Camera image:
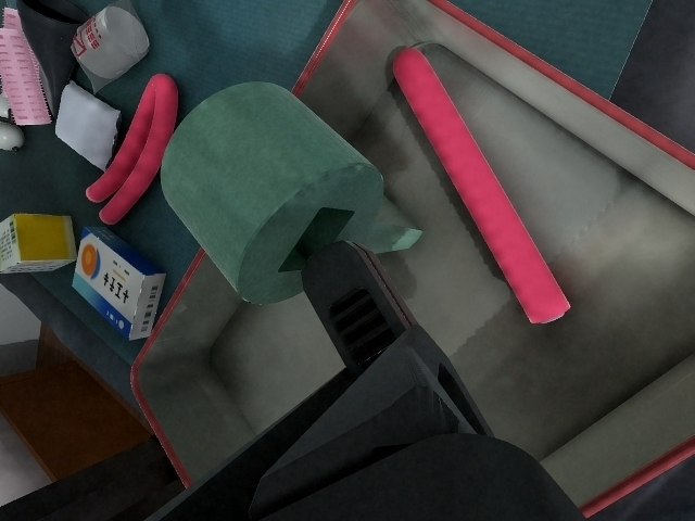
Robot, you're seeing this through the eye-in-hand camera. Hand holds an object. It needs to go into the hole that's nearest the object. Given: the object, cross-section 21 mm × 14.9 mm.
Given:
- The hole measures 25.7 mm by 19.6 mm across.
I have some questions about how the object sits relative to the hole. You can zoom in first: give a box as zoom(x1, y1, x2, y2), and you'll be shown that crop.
zoom(250, 130, 470, 350)
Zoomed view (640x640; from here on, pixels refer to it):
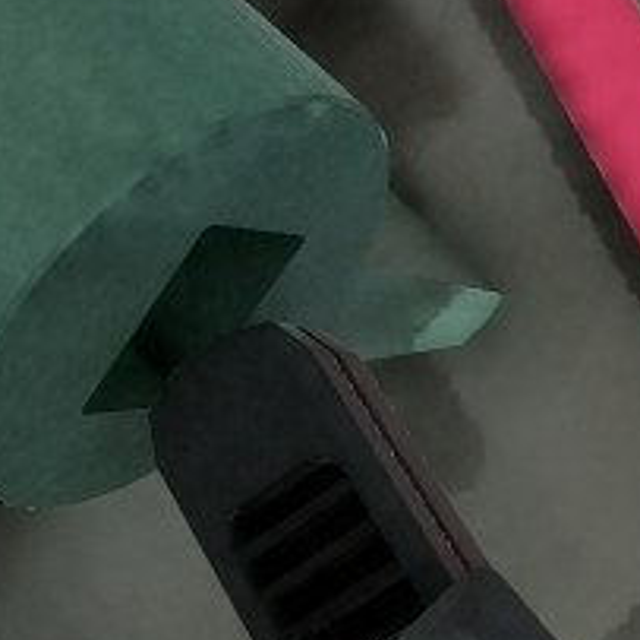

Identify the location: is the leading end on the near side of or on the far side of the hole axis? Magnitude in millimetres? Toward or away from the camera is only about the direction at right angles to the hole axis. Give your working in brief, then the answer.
Leading end at (228, 355), hole at (196, 323)
Gap along the axis ≈ 5.2 mm
Pushed straight in, it lands at (198, 323)
Its miss has a component of 1.1 px to the far side
Scale that way ≈ 4.04 px/mm
Offset = 1.1 / 4.04 = 0.3 mm
So: 0.3 mm to the far side

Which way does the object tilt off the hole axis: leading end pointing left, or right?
right

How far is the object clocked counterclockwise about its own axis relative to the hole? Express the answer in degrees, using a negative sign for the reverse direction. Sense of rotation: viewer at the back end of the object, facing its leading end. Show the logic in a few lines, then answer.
Across its leading end, its midline runs from (180, 392) to (278, 316)
Matched to the hole, that would run from (184, 392) to (273, 316)
So it's rolled about 8° clockwise
So: -8

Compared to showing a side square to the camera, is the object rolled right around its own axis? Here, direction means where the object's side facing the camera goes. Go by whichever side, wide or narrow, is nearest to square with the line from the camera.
no

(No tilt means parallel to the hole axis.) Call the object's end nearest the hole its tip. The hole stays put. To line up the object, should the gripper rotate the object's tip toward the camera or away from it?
Rotate the tip 5° away from the camera.

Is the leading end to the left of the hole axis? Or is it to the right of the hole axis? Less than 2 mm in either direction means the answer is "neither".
neither

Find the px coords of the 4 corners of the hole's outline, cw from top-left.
(207, 223), (308, 236), (187, 404), (77, 415)

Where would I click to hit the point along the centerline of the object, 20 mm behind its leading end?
(322, 516)

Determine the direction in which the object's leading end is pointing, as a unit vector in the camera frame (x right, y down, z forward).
[-0.50, -0.83, 0.27]

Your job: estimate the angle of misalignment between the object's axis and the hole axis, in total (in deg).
13
